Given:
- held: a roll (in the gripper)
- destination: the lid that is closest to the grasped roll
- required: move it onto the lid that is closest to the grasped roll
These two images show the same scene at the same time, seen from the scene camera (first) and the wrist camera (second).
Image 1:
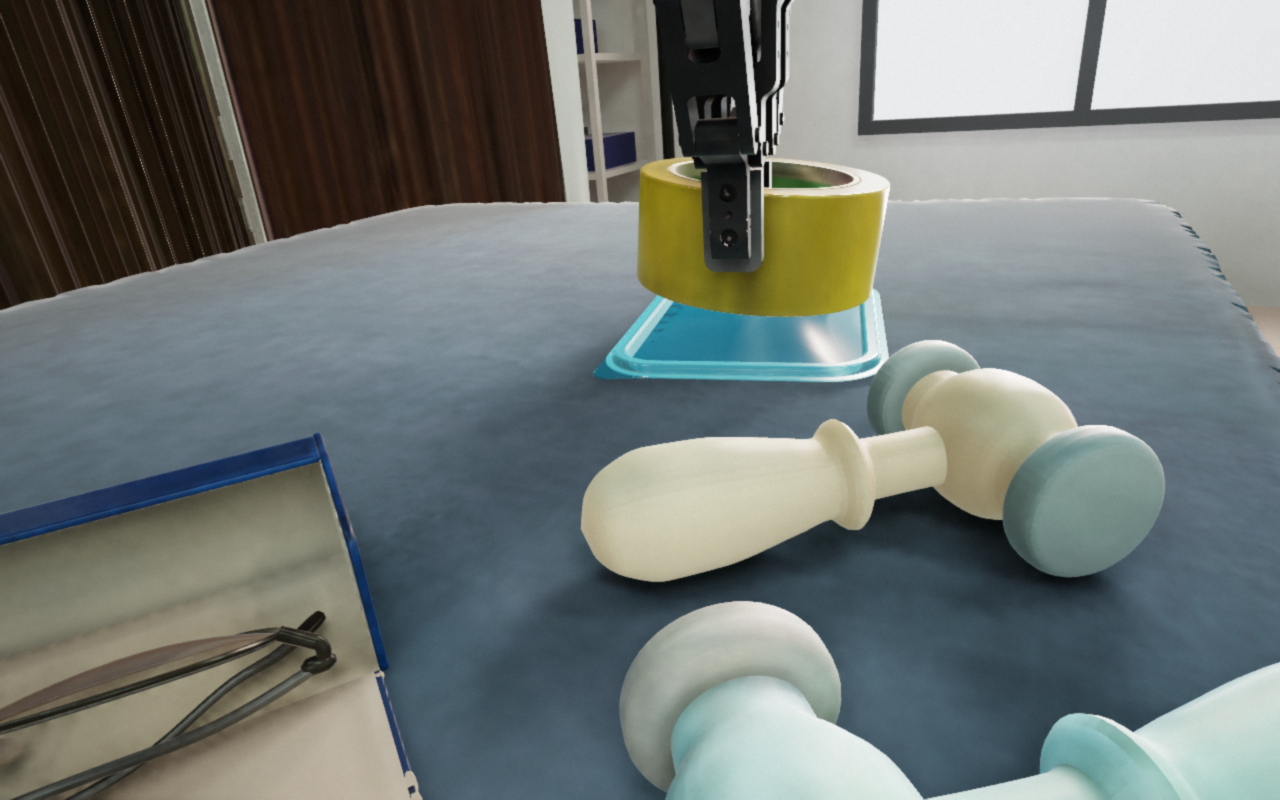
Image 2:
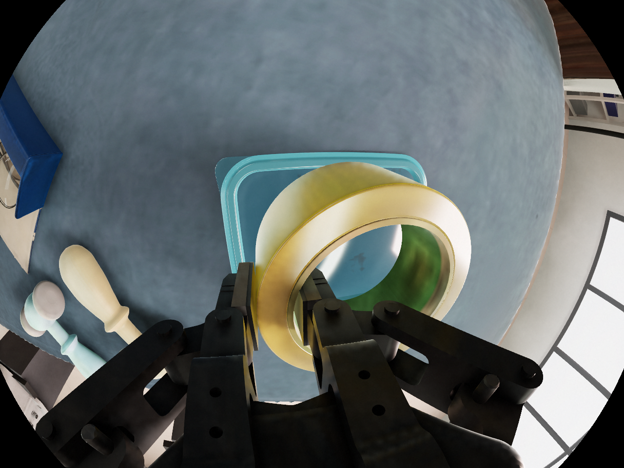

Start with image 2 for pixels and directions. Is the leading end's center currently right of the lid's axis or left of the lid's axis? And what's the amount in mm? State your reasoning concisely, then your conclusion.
Leading end at [346, 252], lid at [339, 242]
Gap along the axis ≈ 17.1 mm
Pushed straight on, it lands at [337, 242]
Its miss has a component of 1.9 px left
Scale that way ≈ 1.43 px/mm
Offset = 1.9 / 1.43 = 1.3 mm
Answer: Left, 1.3 mm
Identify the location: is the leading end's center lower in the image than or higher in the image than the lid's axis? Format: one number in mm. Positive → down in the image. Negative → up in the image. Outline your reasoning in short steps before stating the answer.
Leading end at [346, 252], lid at [339, 242]
Gap along the axis ≈ 17.1 mm
Pushed straight on, it lands at [337, 242]
Its miss has a component of 0.6 px up in the image
Scale that way ≈ 1.41 px/mm
Offset = 0.6 / 1.41 = 0.4 mm
Answer: -0.4
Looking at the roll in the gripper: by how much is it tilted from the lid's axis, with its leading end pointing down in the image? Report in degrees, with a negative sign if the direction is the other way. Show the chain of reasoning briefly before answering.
Leading end at [346, 252]
30 mm back along its center line: [365, 282]
If it were straight, that would be at [367, 276]
The difference has a component of 6.1 px down in the image
At about 1.77 px/mm, that's 6.1 / 1.77 = 3.4 mm
Its tail end leans asin(3.4 / 30) = 7° that way, so its leading end points up in the image
Answer: -7
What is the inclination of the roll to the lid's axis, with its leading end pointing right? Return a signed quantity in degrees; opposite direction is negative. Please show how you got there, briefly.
Leading end at [346, 252]
30 mm back along its center line: [365, 282]
If it were straight, that would be at [367, 276]
The difference has a component of 0.8 px left
At about 1.85 px/mm, that's 0.8 / 1.85 = 0.4 mm
Its tail end leans asin(0.4 / 30) = 1° that way, so its leading end points right
Answer: 1
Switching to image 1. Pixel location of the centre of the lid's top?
[754, 314]
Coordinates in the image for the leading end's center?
[752, 279]
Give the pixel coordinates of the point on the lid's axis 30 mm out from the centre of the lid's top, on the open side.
[753, 251]
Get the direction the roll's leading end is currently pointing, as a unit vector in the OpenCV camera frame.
[-0.03, 0.90, 0.43]
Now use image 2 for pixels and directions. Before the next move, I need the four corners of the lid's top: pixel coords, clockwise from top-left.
[221, 164], [428, 159], [412, 292], [246, 322]
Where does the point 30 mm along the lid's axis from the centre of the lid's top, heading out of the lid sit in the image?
[356, 261]
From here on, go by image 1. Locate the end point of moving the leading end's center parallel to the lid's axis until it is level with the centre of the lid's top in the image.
[752, 315]
